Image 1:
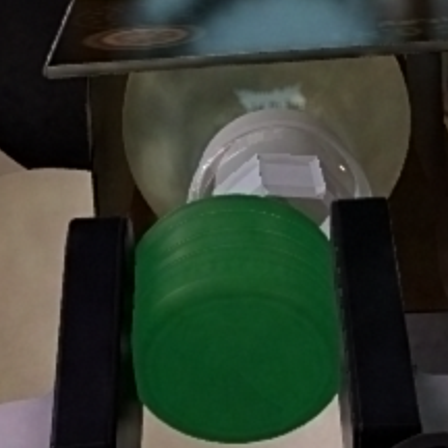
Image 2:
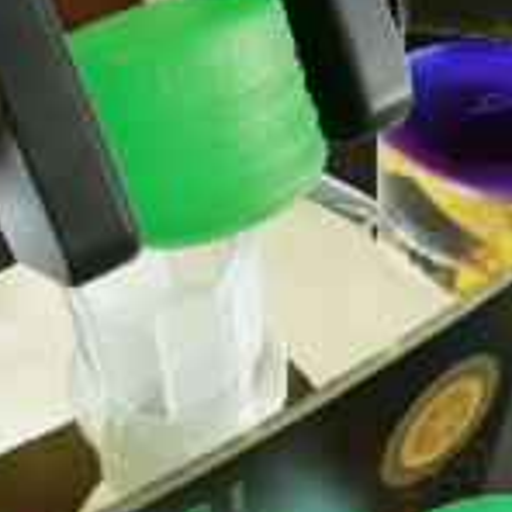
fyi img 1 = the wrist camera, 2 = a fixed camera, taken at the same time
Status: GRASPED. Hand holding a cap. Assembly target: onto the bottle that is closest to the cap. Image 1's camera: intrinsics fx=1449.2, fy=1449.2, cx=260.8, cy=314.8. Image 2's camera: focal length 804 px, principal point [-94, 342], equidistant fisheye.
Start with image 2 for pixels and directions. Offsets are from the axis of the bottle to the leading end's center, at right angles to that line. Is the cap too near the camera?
No

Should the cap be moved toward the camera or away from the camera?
toward the camera

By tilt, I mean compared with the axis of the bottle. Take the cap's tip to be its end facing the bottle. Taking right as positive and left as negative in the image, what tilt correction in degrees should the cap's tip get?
-7°

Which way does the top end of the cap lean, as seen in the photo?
Left

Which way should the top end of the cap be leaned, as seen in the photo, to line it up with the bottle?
Right

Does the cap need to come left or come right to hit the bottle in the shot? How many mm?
Left, 6 mm

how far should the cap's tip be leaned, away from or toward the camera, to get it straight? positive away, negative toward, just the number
+16°

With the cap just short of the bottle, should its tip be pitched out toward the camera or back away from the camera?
Back away from the camera
